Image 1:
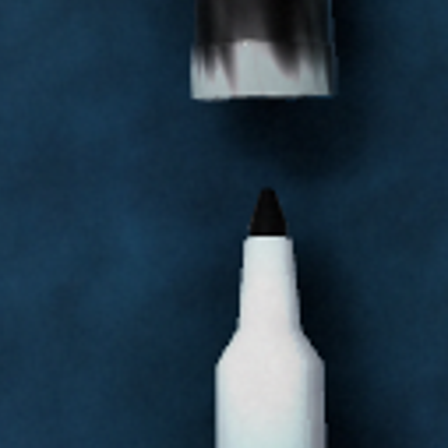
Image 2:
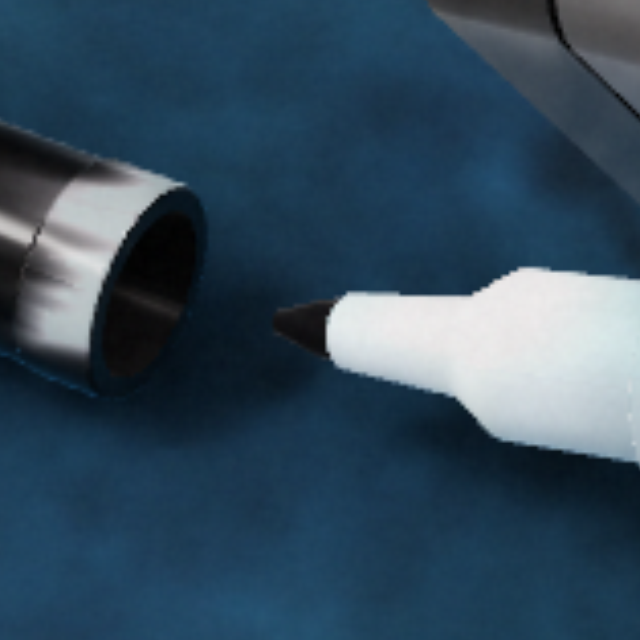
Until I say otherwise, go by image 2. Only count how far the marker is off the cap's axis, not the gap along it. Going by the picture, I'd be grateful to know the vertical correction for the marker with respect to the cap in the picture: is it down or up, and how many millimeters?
Down, 1.5 mm
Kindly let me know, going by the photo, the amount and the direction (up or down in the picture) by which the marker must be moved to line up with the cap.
Down, 1.5 mm
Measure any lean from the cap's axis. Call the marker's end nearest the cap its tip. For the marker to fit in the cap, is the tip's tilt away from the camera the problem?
Yes
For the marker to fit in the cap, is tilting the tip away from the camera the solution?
No
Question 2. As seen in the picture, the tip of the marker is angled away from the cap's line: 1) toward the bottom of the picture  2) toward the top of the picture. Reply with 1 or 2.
1
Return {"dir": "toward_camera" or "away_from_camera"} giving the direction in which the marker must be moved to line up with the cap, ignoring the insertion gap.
{"dir": "away_from_camera"}
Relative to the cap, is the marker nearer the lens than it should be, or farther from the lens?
Nearer
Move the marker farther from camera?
Yes
